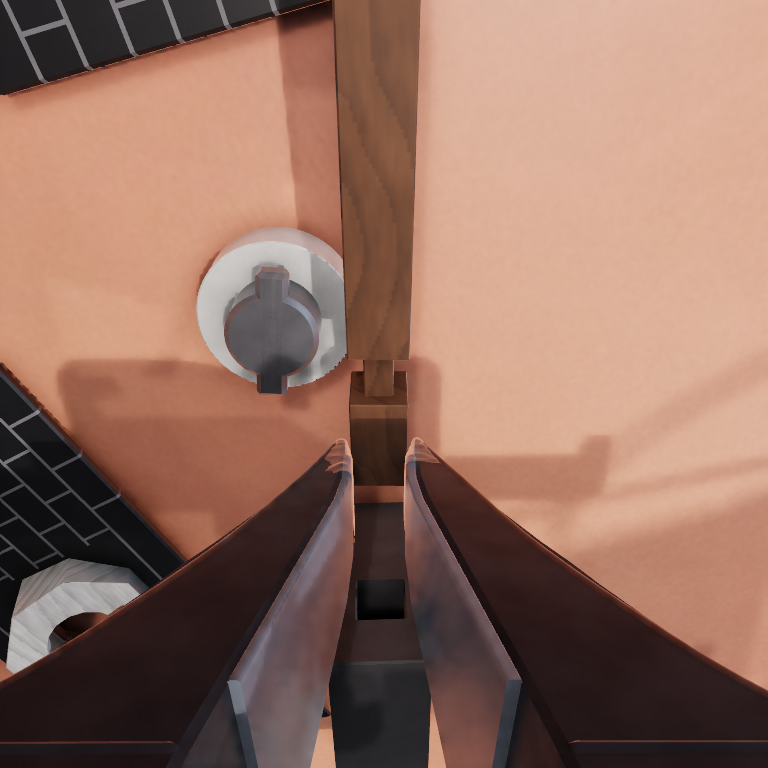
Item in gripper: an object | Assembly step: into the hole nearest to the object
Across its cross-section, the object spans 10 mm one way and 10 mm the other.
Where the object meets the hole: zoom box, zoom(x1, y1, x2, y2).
zoom(90, 210, 530, 650)
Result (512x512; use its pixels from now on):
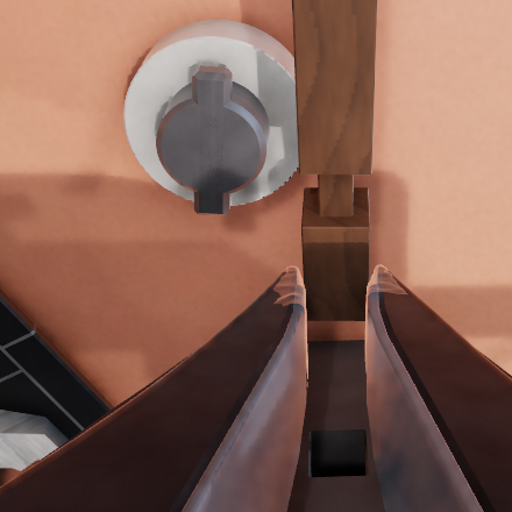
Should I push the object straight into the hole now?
Not yet. Swing the object's rear end 7° away from the camera, pivoting on its leading end. Shift the object 1.6 mm towards the camera. Then push it straight in.
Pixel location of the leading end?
(336, 300)
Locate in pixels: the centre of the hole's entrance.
(338, 452)
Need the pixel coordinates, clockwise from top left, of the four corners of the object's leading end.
(307, 279), (366, 279), (367, 322), (304, 322)
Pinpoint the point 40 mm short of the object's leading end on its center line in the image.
(335, 84)
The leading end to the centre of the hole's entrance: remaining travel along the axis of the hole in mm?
34.3 mm
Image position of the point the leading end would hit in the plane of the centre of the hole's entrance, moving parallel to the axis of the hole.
(339, 445)
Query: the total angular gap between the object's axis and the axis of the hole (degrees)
7°
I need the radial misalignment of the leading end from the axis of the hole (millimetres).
1.6 mm
